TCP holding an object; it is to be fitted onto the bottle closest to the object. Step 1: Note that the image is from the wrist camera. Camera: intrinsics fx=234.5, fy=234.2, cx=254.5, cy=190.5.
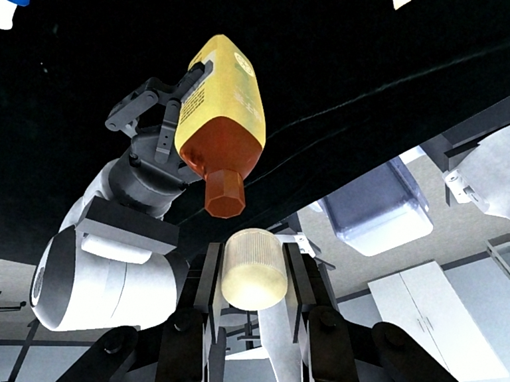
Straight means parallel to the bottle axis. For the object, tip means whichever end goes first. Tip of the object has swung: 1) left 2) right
2

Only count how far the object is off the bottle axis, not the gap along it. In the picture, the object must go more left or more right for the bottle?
More left

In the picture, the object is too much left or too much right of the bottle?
Too much right

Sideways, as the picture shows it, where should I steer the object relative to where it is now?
Further left

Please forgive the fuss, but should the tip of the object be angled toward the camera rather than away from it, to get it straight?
Yes

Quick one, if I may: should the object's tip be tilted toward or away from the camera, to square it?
Toward
